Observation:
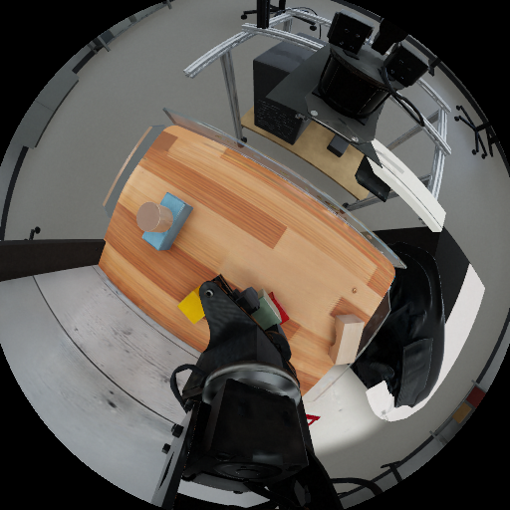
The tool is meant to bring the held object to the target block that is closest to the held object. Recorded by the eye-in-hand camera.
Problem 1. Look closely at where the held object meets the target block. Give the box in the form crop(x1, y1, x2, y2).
crop(190, 250, 310, 370)
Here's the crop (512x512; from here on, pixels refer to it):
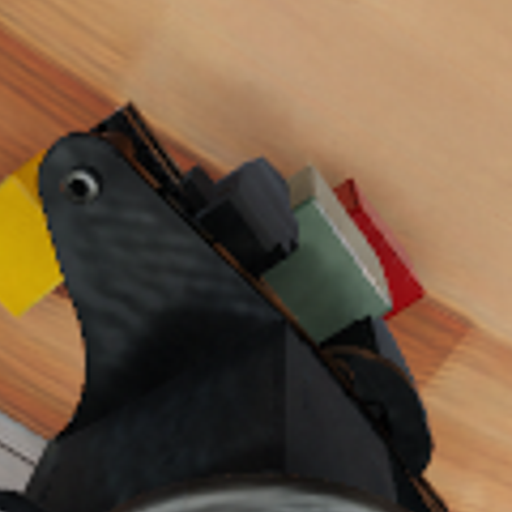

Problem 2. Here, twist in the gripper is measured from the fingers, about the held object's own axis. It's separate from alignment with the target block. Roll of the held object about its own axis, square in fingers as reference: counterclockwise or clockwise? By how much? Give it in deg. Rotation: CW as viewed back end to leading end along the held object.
1 deg clockwise

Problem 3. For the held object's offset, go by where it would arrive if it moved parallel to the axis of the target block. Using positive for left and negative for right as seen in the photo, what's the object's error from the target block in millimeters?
+11.2 mm

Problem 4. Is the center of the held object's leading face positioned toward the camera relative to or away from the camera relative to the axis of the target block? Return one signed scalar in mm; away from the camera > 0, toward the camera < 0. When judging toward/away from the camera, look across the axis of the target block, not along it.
-15.3

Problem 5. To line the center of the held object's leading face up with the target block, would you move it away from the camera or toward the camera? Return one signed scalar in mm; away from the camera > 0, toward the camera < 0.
15.3

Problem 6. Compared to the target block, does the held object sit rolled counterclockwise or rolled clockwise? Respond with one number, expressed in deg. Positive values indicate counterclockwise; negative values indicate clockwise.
-2

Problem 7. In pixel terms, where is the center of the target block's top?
(346, 285)

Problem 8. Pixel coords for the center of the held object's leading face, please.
(294, 245)

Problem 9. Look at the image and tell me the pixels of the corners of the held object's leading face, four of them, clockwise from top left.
(206, 228), (311, 161), (380, 260), (277, 323)

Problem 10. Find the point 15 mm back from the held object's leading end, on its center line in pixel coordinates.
(294, 268)

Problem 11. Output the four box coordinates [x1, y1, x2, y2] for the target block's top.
[261, 206, 428, 359]

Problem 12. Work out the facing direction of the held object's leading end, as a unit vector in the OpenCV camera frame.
[0.02, -0.06, 1.00]

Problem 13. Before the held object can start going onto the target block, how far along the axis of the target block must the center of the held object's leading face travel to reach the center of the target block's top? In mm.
Hard to tell from this far: roughly 0 to 13 mm. A closer look would settle it.

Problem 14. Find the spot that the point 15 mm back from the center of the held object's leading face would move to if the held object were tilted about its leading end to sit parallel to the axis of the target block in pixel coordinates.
(295, 268)

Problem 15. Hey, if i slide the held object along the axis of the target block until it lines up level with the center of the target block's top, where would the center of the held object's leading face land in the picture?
(293, 234)
